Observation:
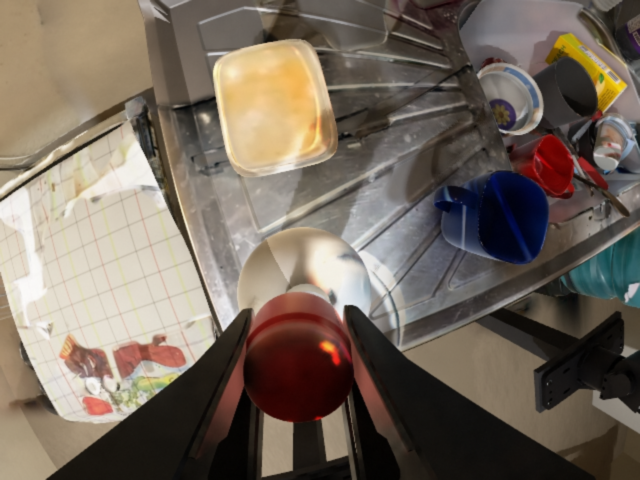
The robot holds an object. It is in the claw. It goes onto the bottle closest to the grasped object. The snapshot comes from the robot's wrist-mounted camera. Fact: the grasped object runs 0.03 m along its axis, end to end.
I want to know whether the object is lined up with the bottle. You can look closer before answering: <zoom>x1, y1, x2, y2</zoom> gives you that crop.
<zoom>240, 250, 410, 420</zoom>
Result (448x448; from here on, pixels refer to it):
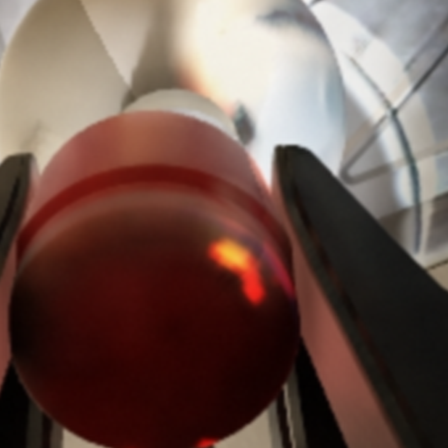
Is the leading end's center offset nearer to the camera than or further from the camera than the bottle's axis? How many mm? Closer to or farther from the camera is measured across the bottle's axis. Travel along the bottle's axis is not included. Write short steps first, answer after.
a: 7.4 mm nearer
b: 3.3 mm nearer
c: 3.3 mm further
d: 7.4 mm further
Leading end at (152, 222), bottle at (176, 181)
Gap along the axis ≈ 28.4 mm
Pushed straight on, it lands at (152, 161)
Its miss has a component of 21.1 px nearer to the camera
Scale that way ≈ 6.44 px/mm
Offset = 21.1 / 6.44 = 3.3 mm
So: b
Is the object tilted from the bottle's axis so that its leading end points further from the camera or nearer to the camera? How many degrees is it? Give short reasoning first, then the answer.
Leading end at (152, 222)
30 mm back along its center line: (155, 350)
If it were straight, that would be at (152, 336)
The difference has a component of 14.1 px further from the camera
At about 10.37 px/mm, that's 14.1 / 10.37 = 1.4 mm
Its tail end leans asin(1.4 / 30) = 3° that way, so its leading end points nearer to the camera
So: nearer, 3 deg
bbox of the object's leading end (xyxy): [32, 107, 272, 327]
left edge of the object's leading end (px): (33, 225)
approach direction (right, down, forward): [-0.06, -0.04, 1.00]
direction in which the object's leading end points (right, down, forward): [-0.07, -0.09, 0.99]
